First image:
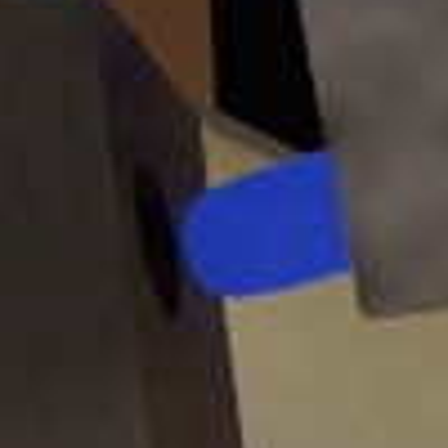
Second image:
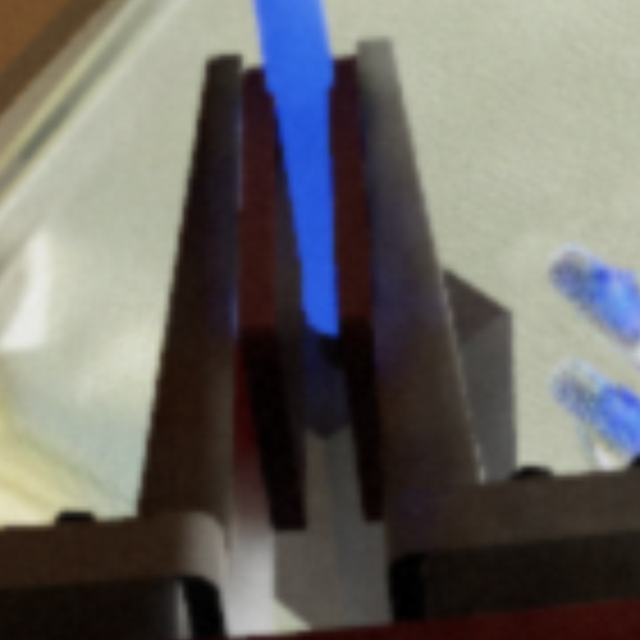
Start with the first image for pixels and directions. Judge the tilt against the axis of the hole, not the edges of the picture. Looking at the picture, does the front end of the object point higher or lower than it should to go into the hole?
lower
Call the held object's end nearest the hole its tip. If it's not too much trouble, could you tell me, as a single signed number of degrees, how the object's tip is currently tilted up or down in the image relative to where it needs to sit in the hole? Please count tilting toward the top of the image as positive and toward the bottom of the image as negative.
-4°
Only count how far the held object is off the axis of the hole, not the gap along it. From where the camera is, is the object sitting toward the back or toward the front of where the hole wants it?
back
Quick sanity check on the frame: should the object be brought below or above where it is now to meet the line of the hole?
Above
